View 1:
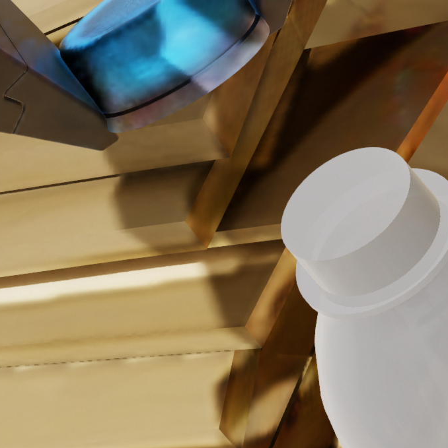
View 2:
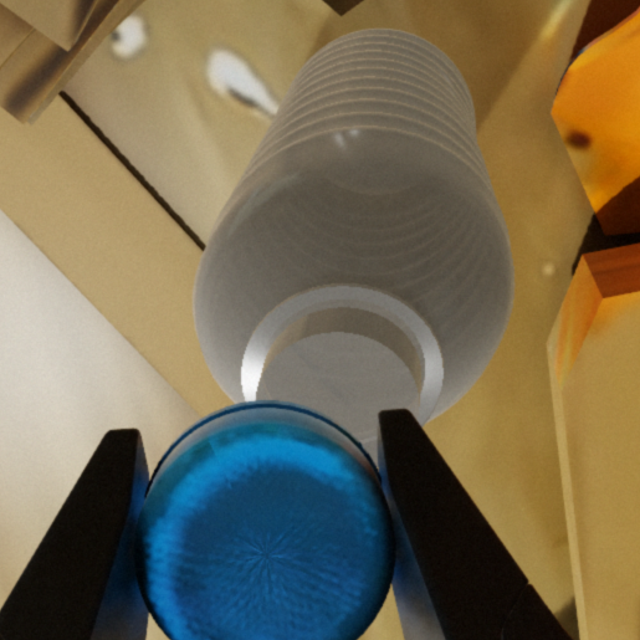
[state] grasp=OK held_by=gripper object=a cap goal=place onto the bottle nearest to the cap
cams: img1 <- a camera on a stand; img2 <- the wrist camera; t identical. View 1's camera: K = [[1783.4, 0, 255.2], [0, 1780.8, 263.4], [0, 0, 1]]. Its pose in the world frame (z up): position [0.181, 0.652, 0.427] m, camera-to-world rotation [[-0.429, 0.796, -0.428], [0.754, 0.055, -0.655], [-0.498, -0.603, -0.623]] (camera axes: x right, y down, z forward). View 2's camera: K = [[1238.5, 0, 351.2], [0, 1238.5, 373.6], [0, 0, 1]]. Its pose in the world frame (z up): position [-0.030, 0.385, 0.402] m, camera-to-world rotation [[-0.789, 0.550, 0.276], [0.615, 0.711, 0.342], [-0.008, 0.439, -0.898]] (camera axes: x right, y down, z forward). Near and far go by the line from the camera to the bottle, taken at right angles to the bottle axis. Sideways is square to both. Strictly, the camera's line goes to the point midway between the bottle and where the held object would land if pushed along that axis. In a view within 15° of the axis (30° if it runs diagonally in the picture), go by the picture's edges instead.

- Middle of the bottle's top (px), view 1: (344, 202)
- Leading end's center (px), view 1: (187, 77)
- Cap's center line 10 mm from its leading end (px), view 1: (155, 27)
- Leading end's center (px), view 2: (266, 521)
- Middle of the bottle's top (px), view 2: (337, 406)
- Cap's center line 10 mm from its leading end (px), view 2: (267, 541)
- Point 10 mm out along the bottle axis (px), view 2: (336, 436)
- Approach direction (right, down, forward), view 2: [0.01, -0.44, 0.90]
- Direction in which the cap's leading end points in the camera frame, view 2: [-0.07, -0.13, 0.99]
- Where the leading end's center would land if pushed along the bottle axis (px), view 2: (283, 387)
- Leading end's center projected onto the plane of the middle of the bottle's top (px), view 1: (299, 221)
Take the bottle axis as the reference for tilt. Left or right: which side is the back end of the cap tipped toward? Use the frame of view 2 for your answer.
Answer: Right
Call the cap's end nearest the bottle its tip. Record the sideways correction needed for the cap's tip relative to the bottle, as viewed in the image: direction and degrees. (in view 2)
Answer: Right, 3°
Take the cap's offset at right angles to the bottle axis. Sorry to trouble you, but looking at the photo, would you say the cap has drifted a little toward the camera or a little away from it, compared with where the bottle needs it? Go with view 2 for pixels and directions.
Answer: toward
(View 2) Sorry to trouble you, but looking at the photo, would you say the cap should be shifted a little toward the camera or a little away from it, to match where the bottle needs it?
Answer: away
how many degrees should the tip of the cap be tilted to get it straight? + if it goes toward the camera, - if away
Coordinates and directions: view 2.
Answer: +19°
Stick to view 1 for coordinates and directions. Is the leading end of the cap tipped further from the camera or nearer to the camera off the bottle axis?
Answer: Nearer
